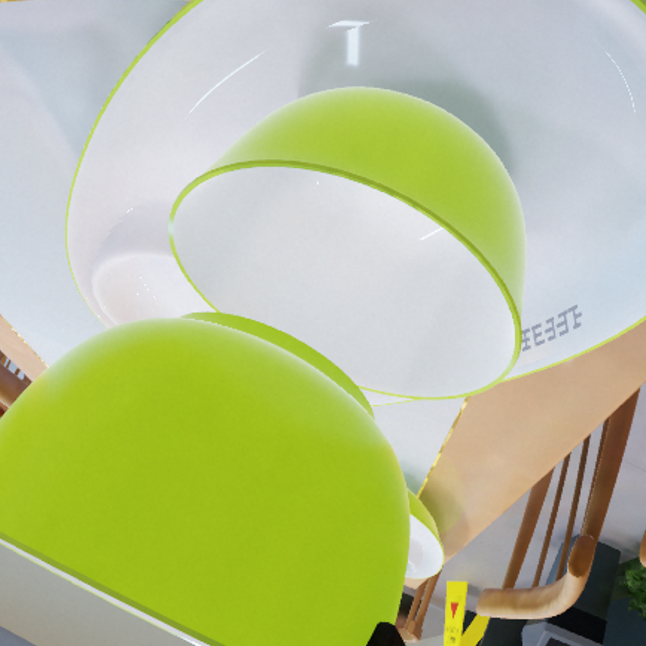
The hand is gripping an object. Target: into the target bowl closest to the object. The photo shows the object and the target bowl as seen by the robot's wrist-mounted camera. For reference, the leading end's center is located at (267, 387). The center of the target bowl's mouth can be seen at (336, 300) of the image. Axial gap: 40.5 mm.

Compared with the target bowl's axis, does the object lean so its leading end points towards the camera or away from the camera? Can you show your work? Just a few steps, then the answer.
If it were straight, the object would be seen about 69° from end-on
It's seen about 66° from end-on
Its tail end leans 69 - 66 = 3° towards the camera, so its leading end points away from the camera
Final answer: away
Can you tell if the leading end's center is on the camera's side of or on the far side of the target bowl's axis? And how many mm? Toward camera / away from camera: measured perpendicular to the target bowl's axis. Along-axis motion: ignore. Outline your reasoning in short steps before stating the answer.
Leading end at (267, 387), target bowl at (336, 300)
Gap along the axis ≈ 40.5 mm
Pushed straight in, it lands at (325, 268)
Its miss has a component of 24.5 px towards the camera
Scale that way ≈ 1.75 px/mm
Offset = 24.5 / 1.75 = 14.0 mm
Final answer: camera's side, 14.0 mm
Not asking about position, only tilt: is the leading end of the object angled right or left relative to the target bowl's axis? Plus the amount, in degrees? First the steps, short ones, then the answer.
Leading end at (267, 387)
50 mm back along its center line: (177, 559)
If it were straight, that would be at (186, 564)
The difference has a component of 9.1 px left
At about 4.13 px/mm, that's 9.1 / 4.13 = 2.2 mm
Its tail end leans asin(2.2 / 50) = 3° that way, so its leading end points right
Final answer: right, 3 degrees
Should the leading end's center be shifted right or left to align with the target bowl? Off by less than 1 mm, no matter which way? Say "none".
right
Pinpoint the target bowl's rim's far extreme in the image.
(302, 364)
